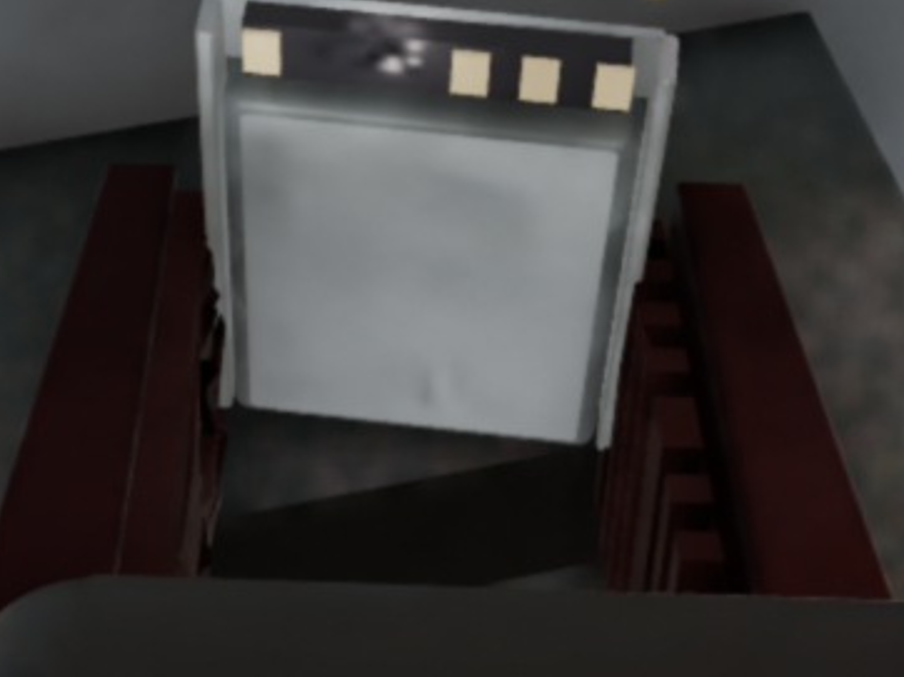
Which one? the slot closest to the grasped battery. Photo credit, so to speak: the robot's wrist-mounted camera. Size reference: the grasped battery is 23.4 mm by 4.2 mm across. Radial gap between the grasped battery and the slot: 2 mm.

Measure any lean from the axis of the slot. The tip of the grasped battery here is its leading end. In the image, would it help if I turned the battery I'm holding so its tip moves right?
Yes
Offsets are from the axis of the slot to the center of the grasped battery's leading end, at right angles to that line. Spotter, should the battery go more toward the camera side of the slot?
Yes
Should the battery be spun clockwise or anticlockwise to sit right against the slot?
anticlockwise
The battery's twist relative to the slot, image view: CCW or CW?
CW
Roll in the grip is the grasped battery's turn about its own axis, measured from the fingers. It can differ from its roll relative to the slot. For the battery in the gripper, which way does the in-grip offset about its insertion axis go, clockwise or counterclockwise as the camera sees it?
clockwise
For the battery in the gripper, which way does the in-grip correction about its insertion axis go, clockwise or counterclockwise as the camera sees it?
counterclockwise
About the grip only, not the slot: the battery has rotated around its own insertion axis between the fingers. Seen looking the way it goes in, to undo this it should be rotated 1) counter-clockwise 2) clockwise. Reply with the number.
1
